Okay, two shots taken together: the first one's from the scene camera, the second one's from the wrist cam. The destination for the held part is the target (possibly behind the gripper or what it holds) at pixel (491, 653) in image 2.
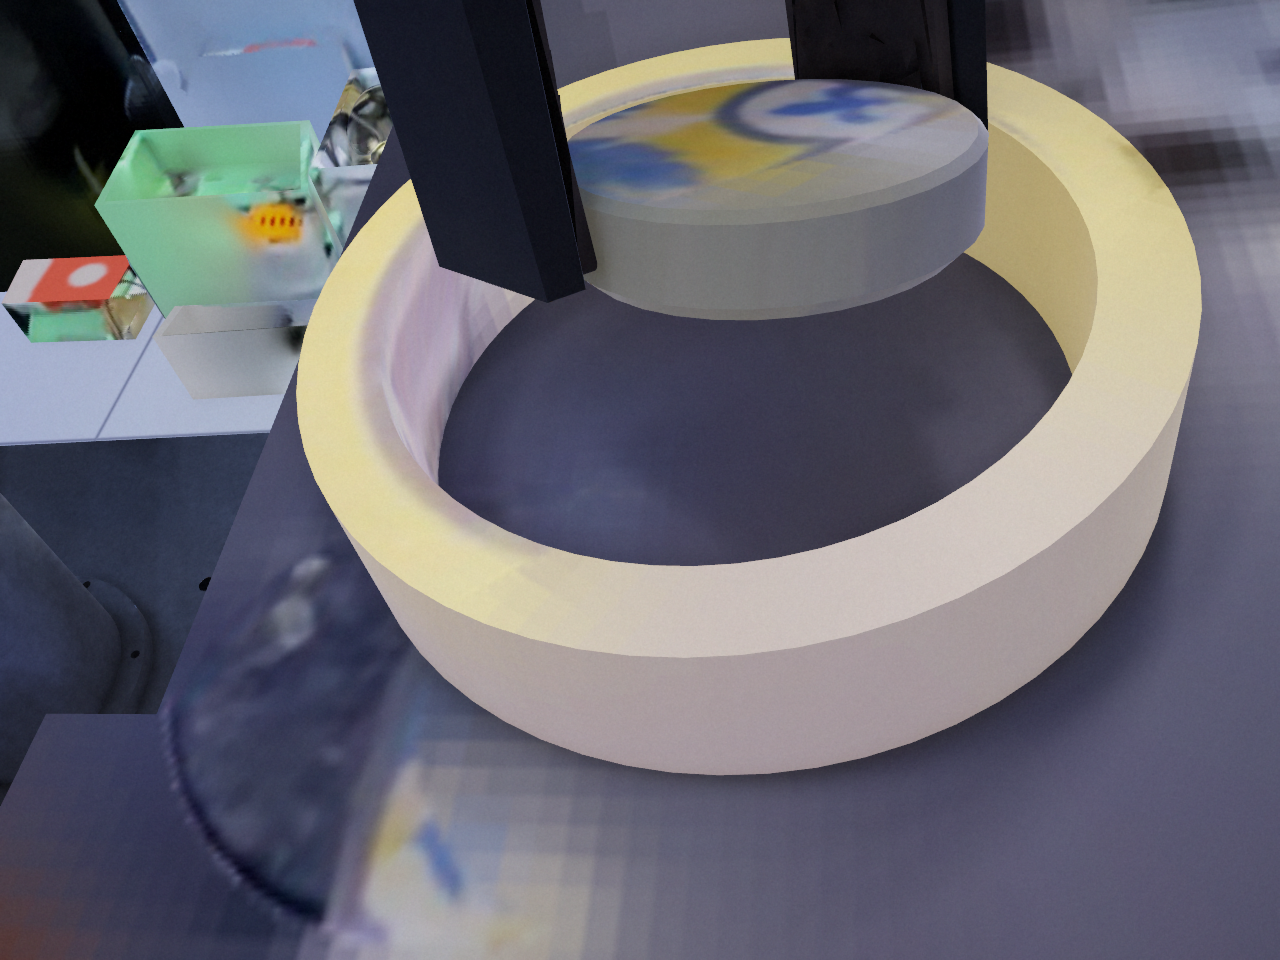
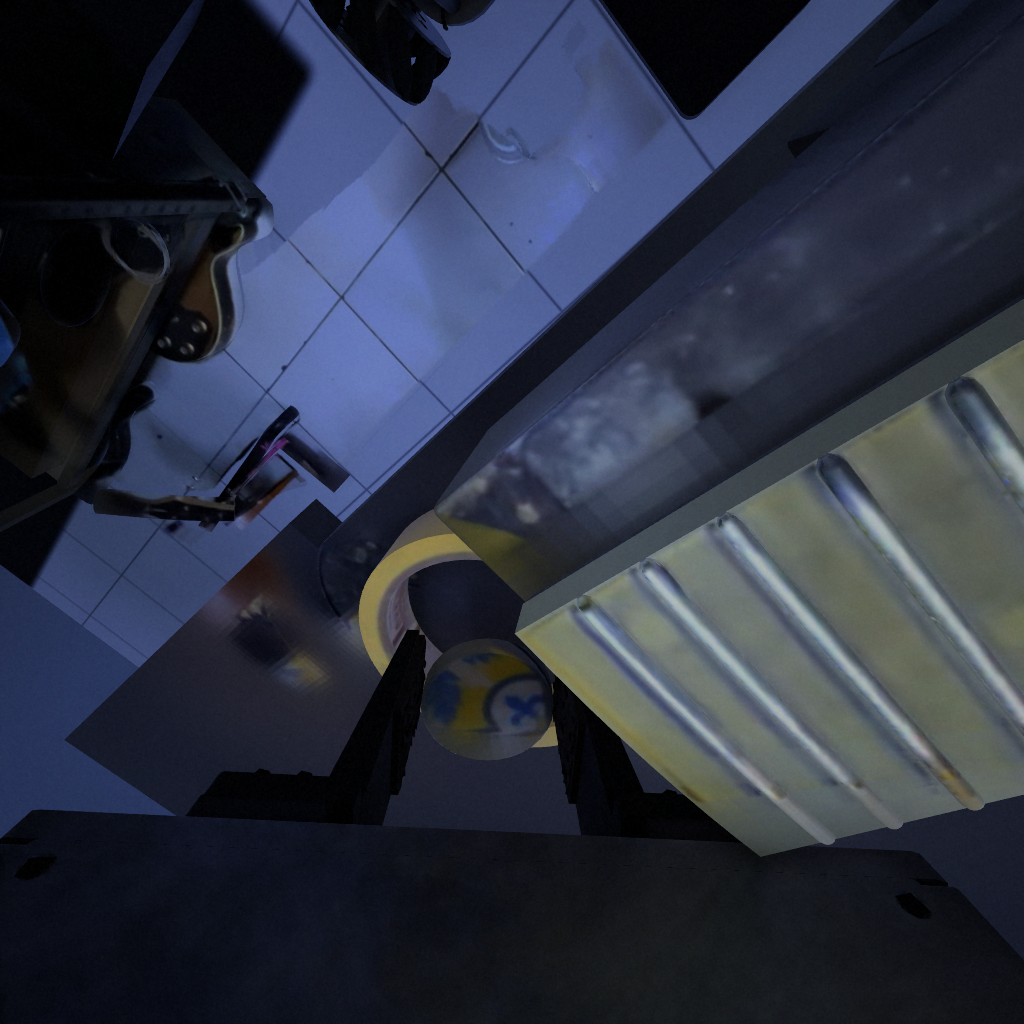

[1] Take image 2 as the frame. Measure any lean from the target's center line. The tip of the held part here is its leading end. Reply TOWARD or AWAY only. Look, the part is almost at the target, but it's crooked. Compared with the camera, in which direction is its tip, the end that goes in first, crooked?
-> AWAY

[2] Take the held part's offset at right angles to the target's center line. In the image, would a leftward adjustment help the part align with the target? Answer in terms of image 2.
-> Yes

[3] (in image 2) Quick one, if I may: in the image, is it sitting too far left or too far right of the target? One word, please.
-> right

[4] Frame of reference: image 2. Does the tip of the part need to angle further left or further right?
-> Further right

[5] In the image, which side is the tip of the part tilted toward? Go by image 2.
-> Left

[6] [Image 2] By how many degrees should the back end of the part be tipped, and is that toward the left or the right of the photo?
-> 10.7°, toward the left.

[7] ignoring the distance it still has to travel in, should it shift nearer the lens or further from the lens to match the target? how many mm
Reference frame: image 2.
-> nearer the lens, 7.3 mm

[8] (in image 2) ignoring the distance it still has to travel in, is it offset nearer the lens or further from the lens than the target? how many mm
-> further from the lens, 7.3 mm
